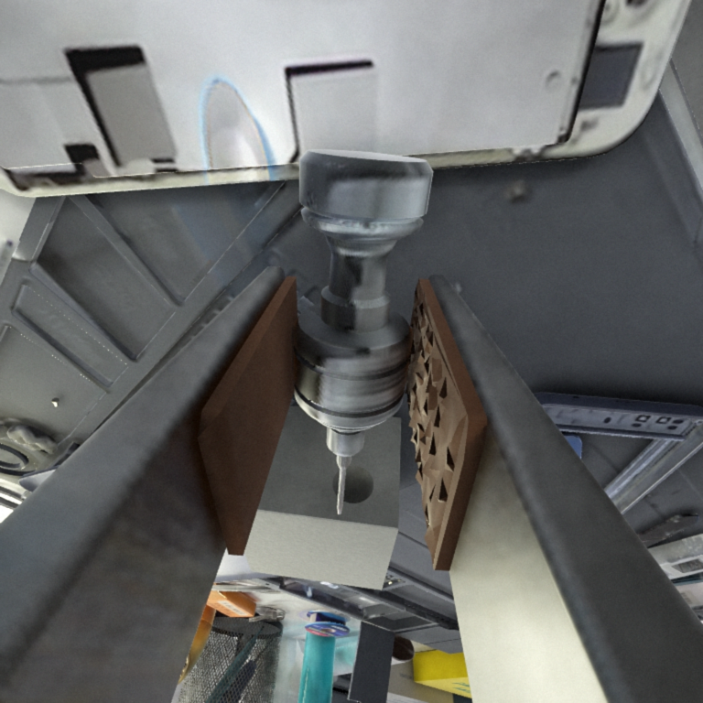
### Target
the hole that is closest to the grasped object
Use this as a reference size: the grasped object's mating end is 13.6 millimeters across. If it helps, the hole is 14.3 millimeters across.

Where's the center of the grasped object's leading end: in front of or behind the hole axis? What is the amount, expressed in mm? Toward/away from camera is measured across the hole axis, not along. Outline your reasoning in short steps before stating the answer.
Leading end at (339, 513), hole at (353, 483)
Gap along the axis ≈ 14.9 mm
Pushed straight in, it lands at (338, 535)
Its miss has a component of 52.8 px toward the viewer
Scale that way ≈ 2.94 px/mm
Offset = 52.8 / 2.94 = 18.0 mm
Final answer: in front, 18.0 mm
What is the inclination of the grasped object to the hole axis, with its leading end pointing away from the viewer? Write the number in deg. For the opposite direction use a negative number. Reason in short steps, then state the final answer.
If it were straight, the grasped object would be seen about 25° from end-on
It's seen about 37° from end-on
Its rear end leans 37 - 25 = 12° away from the viewer, so its leading end points toward the viewer
Final answer: -12
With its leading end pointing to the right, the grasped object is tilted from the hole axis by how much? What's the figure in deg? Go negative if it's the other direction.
-1
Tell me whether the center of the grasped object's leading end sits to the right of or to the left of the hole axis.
left
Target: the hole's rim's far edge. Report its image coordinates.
(354, 465)
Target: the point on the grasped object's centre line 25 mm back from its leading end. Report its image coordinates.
(344, 449)
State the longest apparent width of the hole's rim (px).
41 px
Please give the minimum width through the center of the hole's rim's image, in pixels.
38 px
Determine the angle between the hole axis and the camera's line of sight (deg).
29°
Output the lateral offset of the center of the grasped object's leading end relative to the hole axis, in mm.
18.4 mm
